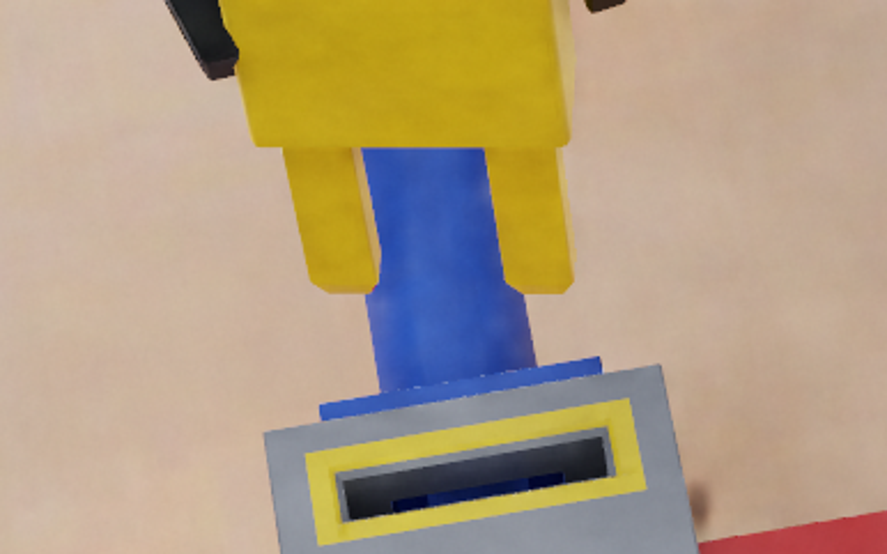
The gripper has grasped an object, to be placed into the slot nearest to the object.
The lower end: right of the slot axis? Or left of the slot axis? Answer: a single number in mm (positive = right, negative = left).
0
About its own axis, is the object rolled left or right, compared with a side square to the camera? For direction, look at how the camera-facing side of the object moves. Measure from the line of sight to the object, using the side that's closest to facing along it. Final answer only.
left
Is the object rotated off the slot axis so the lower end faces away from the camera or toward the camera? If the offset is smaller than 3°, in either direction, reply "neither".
away
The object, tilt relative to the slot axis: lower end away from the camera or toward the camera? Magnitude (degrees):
7.1° away
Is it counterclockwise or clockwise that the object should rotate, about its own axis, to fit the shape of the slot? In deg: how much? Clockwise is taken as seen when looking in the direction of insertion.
11.7° counterclockwise
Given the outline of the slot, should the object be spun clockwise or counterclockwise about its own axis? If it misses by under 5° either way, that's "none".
counterclockwise
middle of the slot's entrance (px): [474, 471]
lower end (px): [446, 287]
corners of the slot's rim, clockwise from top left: [333, 469], [605, 423], [615, 473], [341, 520]
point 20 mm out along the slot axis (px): [454, 352]
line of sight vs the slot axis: 37.1°
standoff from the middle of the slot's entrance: 30 mm
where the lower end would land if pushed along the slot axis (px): [477, 469]
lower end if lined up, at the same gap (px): [444, 290]
